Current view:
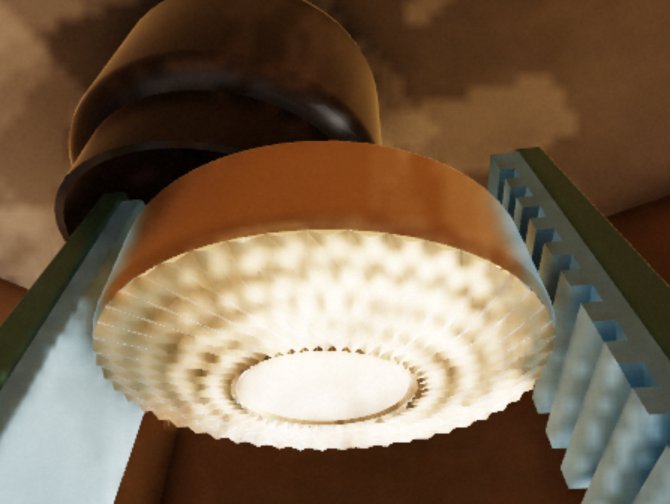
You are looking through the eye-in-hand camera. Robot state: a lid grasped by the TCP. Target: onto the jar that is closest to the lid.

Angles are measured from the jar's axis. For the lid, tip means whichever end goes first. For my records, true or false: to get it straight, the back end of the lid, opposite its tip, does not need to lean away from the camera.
False
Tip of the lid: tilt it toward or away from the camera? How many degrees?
Toward, 5°
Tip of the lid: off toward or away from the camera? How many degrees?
Away, 5°
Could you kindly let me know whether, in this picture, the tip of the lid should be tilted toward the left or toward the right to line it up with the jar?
The tip should be tilted toward the right.
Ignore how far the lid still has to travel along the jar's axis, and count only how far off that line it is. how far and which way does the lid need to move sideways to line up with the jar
17.0 mm left
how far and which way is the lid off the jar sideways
17.0 mm right
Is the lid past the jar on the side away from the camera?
No
